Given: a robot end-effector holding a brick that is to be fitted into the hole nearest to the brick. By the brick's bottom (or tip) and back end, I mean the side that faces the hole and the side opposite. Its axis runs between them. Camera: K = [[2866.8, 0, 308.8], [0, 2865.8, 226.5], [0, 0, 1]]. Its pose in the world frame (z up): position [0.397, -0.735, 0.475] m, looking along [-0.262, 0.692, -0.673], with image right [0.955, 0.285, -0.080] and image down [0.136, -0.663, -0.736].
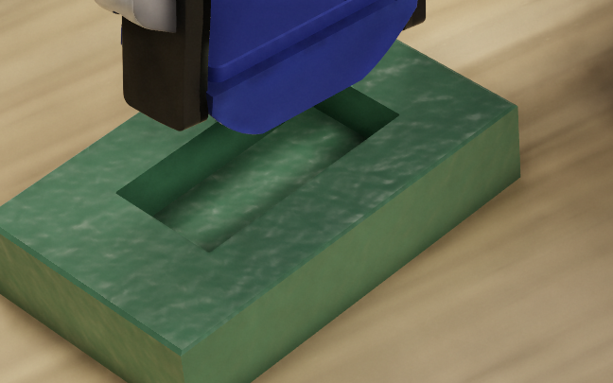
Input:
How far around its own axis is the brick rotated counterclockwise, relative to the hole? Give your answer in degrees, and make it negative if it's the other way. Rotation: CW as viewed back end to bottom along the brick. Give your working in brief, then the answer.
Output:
Across its bottom, its midline runs from [205, 103] to [326, 39]
Matched to the hole, that would run from [208, 105] to [324, 37]
So it's rolled about 3° clockwise
So: -3
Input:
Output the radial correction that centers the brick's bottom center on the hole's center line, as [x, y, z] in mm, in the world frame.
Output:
[-4.2, -1.0, 0.0]
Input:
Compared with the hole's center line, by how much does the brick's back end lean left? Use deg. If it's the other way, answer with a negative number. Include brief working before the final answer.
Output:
Bottom at [267, 70]
20 mm back along its center line: [272, 4]
If it were straight, that would be at [259, 3]
The difference has a component of 12.6 px right
At about 4.34 px/mm, that's 12.6 / 4.34 = 2.9 mm
Its back end leans asin(2.9 / 20) = 8° that way, so its bottom points left
So: -8
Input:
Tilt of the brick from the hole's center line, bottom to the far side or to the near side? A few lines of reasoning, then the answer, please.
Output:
If it were straight, the brick would be seen about 51° from end-on
It's seen about 50° from end-on
Its back end leans 51 - 50 = 1° to the near side, so its bottom points to the far side
So: far side
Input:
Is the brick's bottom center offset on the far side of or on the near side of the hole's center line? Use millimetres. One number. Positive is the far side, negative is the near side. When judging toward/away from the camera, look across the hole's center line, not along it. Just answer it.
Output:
-0.6
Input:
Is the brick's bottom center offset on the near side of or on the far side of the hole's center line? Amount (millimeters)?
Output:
near side, 0.6 mm
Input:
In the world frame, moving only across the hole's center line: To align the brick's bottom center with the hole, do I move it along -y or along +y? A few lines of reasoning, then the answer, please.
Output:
Move right ≈ -4.3 mm, along [0.93, 0.37, 0.00]
Move to the far side ≈ 0.6 mm, along [-0.37, 0.93, 0.00]
y: -4.3 × 0.37 + 0.6 × 0.93 = -1.0 mm
So: -y
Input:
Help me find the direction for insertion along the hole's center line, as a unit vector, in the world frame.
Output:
[0.00, 0.00, -1.00]
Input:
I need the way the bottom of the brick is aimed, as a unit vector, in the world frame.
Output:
[-0.15, -0.03, -0.99]
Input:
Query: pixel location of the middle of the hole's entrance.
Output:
[258, 153]
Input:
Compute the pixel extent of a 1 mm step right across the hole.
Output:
4.1
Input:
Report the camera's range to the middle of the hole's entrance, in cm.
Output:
69.2 cm
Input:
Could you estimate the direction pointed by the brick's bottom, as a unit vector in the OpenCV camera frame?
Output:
[-0.07, 0.73, 0.68]
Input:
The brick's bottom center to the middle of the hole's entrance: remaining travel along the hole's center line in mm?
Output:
25.7 mm
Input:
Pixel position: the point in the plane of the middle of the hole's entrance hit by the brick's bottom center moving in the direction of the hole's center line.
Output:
[276, 152]
